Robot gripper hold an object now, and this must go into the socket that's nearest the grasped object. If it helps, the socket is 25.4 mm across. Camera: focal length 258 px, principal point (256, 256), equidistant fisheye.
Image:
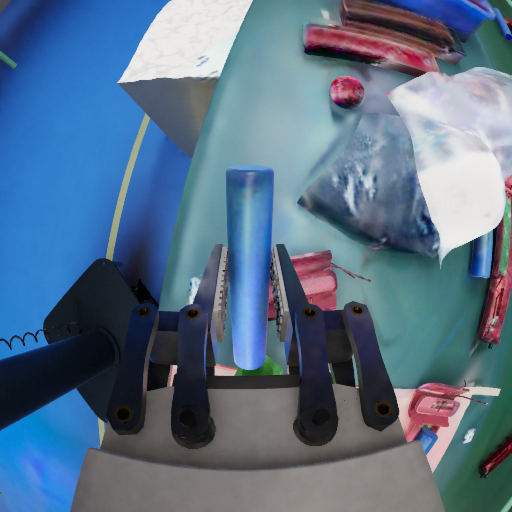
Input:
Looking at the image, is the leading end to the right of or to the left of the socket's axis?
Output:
left
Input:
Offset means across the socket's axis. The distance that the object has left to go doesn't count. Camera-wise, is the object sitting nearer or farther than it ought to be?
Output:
farther
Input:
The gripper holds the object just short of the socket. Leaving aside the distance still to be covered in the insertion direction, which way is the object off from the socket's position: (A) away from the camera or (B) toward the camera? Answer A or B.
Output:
A
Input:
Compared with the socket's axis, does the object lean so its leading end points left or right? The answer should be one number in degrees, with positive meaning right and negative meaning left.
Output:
-9
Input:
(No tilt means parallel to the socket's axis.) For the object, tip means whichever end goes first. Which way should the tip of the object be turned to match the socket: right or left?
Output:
Right
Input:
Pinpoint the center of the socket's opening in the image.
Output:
(257, 373)
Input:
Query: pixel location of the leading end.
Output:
(249, 359)
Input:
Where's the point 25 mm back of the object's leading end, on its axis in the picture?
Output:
(249, 337)
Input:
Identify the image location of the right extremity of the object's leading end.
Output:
(264, 357)
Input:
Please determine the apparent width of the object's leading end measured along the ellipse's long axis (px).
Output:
30
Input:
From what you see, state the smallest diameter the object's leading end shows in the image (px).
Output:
23
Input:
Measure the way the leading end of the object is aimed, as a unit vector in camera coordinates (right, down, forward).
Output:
[-0.01, 0.88, 0.47]
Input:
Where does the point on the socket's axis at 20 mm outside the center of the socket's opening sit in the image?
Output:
(253, 358)
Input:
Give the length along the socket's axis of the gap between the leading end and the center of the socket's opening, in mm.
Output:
12
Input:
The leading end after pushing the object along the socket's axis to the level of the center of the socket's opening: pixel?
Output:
(252, 368)
